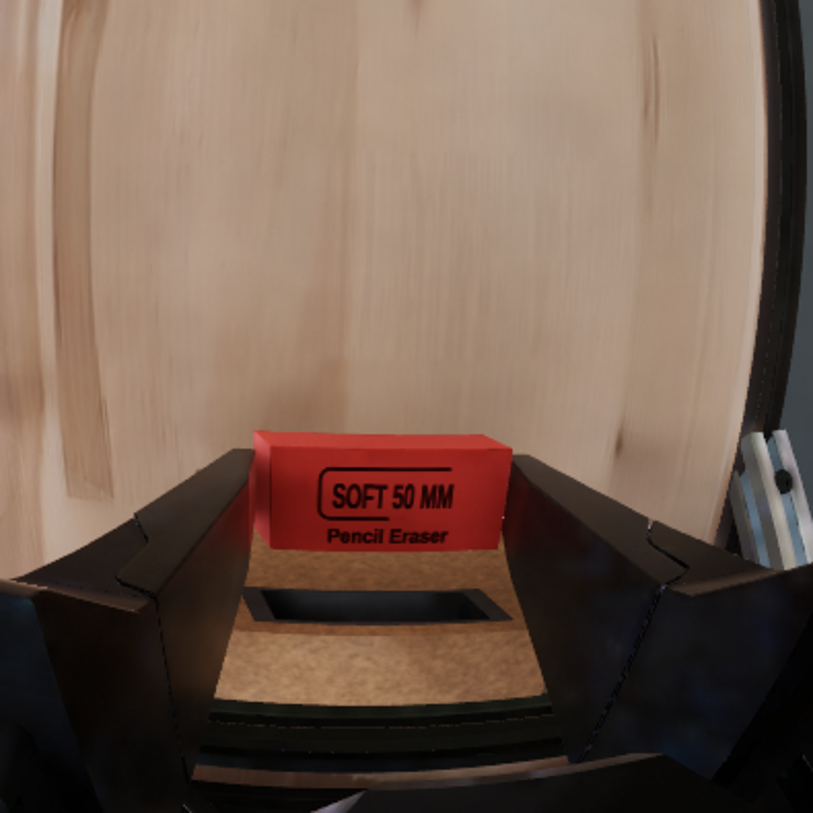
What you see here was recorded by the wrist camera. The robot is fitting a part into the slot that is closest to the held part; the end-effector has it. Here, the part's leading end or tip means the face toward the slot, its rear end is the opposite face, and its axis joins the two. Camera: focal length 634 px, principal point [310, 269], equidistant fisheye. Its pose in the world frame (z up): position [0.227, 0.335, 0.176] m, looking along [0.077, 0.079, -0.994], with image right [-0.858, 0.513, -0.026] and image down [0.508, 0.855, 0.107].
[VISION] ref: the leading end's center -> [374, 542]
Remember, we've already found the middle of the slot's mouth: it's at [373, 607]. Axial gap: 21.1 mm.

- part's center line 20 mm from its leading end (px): [382, 441]
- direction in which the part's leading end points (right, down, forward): [-0.03, 0.99, 0.13]
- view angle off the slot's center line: 54°
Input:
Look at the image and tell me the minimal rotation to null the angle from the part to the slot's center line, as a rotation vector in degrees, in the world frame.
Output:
[1, -1, 0]
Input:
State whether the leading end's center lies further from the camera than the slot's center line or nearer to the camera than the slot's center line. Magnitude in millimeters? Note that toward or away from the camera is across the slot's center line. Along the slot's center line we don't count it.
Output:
nearer, 9 mm
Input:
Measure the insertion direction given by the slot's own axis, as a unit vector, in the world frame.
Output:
[0.54, 0.84, 0.00]
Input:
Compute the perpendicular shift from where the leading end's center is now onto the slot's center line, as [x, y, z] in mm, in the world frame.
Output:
[-1.4, 0.9, -8.4]
